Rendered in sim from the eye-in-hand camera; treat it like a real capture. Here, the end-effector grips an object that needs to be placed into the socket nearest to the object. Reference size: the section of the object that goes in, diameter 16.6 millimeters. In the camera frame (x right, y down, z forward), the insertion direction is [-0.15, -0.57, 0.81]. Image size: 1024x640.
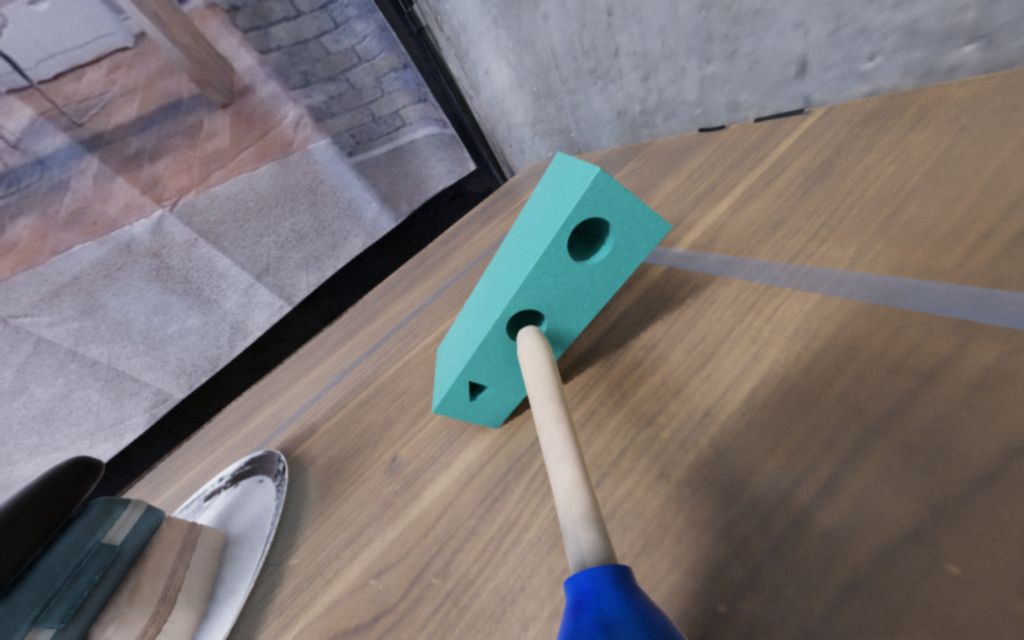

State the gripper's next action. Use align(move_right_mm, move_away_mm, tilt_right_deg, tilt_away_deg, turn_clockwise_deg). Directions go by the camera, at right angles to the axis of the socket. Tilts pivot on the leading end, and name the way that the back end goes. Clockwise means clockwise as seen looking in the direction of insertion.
align(-0.2, -0.1, 1, 2, 0)
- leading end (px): (529, 333)
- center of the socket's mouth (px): (526, 327)
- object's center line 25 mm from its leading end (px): (538, 366)
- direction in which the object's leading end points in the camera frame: [-0.12, -0.55, 0.83]
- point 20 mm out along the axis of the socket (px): (534, 351)
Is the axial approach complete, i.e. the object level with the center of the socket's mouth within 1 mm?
no
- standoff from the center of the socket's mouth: 6.0 mm
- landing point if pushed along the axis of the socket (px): (527, 327)
